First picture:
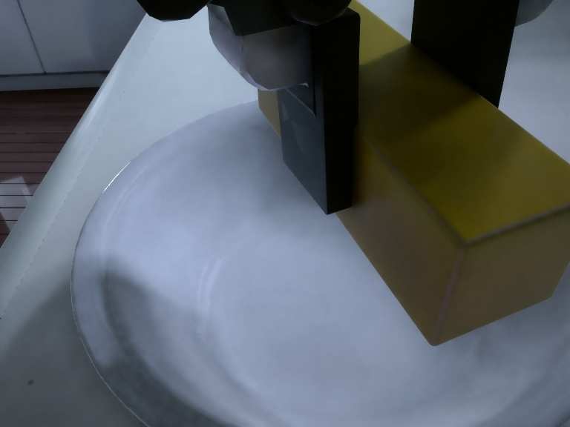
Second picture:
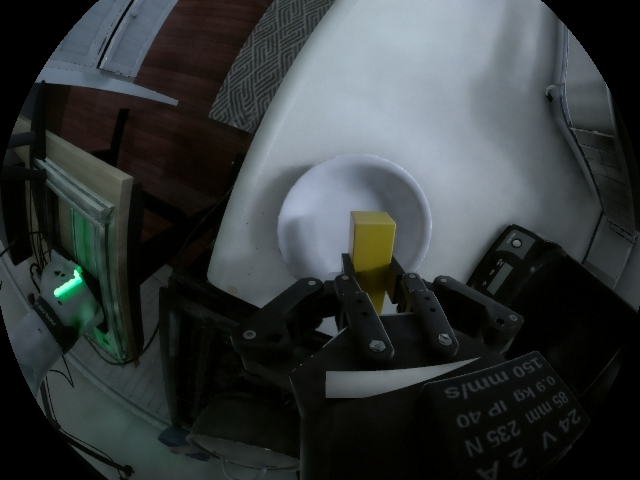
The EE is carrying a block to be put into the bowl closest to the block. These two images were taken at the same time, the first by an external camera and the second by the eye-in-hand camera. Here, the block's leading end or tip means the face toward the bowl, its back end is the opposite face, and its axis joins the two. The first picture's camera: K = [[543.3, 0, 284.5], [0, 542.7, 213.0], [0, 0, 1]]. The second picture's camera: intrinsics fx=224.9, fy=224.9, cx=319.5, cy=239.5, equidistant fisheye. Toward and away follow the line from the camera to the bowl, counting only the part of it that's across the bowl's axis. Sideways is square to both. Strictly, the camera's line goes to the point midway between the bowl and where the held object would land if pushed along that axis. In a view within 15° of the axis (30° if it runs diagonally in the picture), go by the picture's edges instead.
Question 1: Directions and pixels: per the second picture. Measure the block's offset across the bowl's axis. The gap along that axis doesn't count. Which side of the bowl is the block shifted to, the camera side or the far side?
The far side, 13.3 mm.
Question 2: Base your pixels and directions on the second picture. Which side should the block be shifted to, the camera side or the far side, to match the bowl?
The camera side, 13.3 mm.
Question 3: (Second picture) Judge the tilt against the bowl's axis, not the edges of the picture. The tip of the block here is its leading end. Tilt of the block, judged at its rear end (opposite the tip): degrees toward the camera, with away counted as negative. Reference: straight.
-3°
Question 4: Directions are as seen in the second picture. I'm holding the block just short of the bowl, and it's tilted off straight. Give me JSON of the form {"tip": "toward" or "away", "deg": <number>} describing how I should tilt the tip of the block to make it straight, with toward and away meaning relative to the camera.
{"tip": "away", "deg": 3}
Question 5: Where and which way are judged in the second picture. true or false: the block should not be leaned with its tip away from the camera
false
